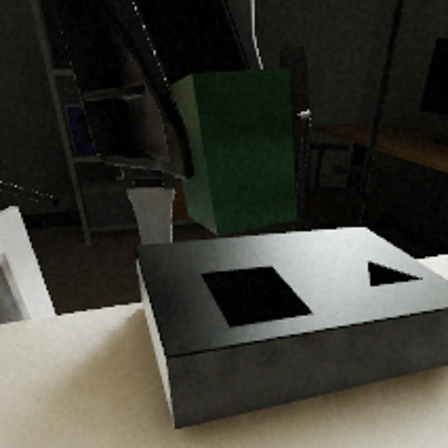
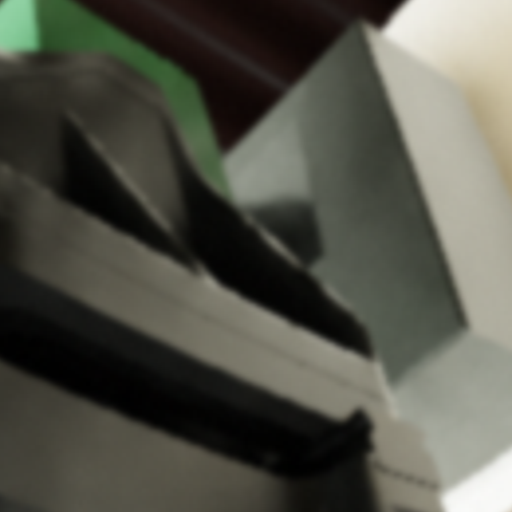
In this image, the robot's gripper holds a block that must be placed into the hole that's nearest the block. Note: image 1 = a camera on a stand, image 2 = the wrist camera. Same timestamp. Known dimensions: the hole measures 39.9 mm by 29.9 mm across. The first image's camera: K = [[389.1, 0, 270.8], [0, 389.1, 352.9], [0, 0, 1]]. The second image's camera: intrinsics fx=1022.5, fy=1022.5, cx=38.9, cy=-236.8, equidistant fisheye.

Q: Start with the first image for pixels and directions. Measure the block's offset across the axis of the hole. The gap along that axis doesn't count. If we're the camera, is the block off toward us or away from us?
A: away from us
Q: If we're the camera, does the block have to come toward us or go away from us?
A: toward us
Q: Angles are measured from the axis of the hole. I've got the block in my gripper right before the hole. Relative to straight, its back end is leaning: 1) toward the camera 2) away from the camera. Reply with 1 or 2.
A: 2
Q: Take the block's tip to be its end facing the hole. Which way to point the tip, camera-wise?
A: Away from the camera.
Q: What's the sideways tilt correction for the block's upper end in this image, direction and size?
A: Right, 8°
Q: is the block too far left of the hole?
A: yes
